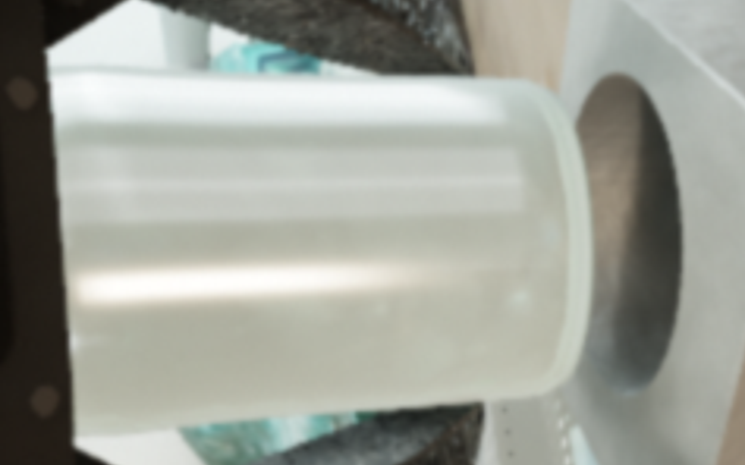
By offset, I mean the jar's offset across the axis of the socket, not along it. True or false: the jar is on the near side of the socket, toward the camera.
False
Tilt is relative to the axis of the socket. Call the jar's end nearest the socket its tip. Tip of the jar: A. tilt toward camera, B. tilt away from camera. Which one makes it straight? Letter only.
B
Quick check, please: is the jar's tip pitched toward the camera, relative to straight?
Yes
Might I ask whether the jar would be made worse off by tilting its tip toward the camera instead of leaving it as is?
Yes
